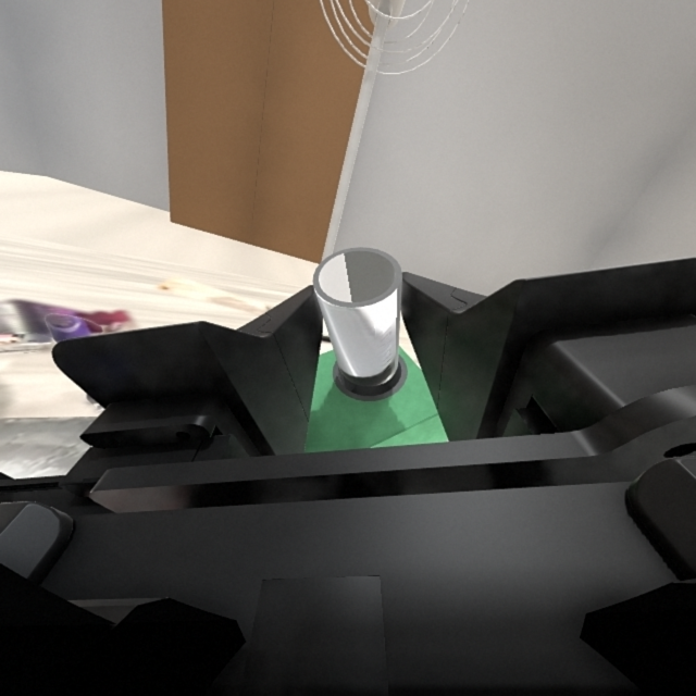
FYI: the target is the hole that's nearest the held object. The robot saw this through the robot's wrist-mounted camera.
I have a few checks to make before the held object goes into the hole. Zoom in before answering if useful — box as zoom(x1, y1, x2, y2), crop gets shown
zoom(270, 210, 500, 440)
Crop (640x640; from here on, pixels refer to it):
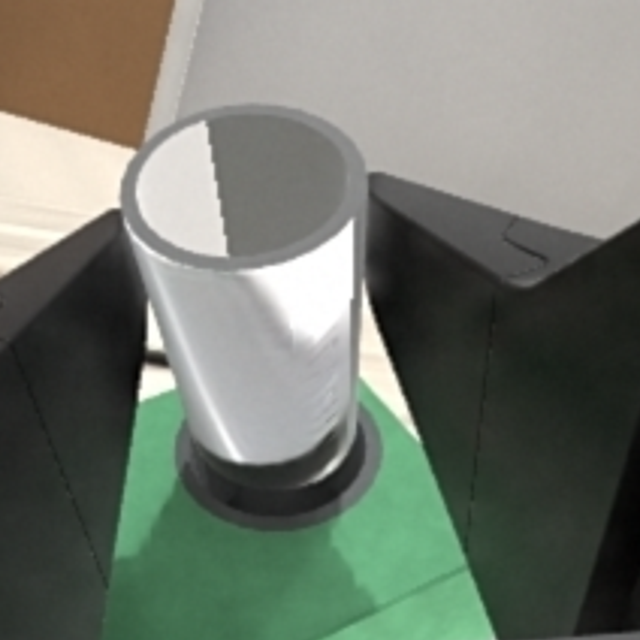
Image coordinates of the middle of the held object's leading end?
(270, 415)
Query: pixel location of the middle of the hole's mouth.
(274, 442)
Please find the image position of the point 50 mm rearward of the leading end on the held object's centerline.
(244, 223)
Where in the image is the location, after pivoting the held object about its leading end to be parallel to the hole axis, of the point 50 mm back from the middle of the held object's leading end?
(240, 185)
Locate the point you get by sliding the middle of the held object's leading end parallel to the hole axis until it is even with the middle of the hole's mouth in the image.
(275, 453)
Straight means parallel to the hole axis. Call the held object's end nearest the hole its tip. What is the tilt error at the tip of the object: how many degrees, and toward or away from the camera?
11° away from the camera
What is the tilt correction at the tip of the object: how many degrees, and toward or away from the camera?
11° toward the camera
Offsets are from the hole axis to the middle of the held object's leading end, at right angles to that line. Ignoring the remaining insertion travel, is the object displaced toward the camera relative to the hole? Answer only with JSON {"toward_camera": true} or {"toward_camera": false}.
{"toward_camera": true}
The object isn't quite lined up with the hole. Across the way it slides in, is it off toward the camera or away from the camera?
toward
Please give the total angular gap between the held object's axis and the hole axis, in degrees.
11°
